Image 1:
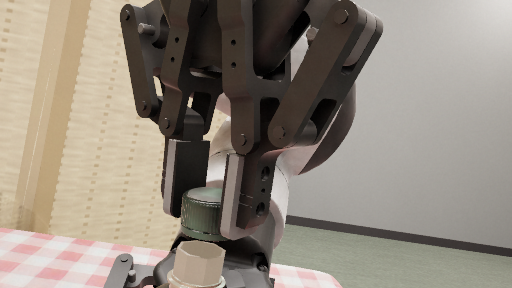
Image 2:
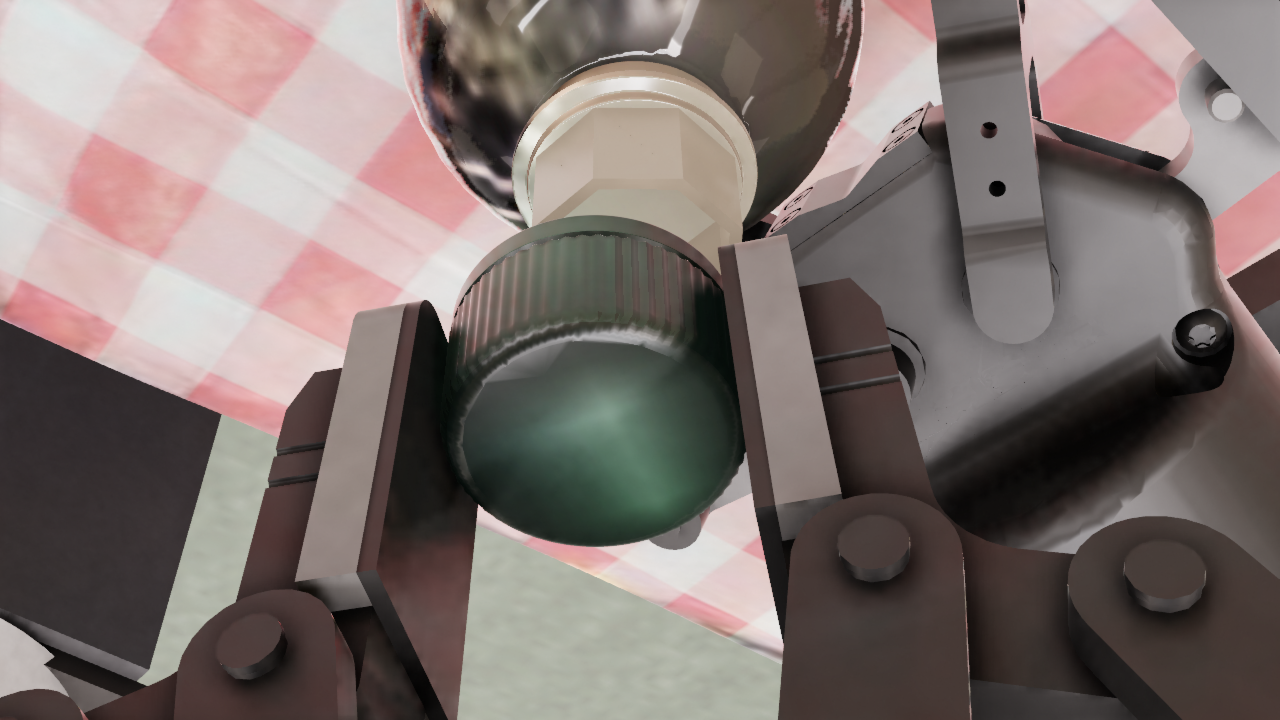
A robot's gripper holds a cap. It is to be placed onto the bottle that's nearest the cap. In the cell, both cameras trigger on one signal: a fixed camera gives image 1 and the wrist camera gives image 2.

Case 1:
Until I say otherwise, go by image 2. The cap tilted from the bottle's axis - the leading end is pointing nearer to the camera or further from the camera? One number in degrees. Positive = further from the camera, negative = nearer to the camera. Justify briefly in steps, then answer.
If it were straight, the cap would be seen about 42° from end-on
It's seen about 37° from end-on
Its rear end leans 42 - 37 = 5° nearer to the camera, so its leading end points further from the camera
So: 5
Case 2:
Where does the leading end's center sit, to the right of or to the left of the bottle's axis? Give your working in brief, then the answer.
Leading end at (595, 334), bottle at (636, 262)
Gap along the axis ≈ 11.6 mm
Pushed straight on, it lands at (596, 264)
Its miss has a component of 40.1 px to the left
Scale that way ≈ 9.1 px/mm
Offset = 40.1 / 9.1 = 4.4 mm
So: Left
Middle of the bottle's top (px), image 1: (201, 249)
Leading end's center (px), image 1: (211, 229)
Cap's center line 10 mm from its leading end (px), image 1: (213, 209)
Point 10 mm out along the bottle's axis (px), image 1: (205, 229)
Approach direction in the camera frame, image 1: [-0.18, 0.98, 0.10]
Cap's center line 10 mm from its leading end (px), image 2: (595, 395)
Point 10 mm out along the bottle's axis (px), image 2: (637, 323)
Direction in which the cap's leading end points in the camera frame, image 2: [-0.02, -0.61, 0.79]
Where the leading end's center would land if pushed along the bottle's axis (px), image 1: (207, 252)
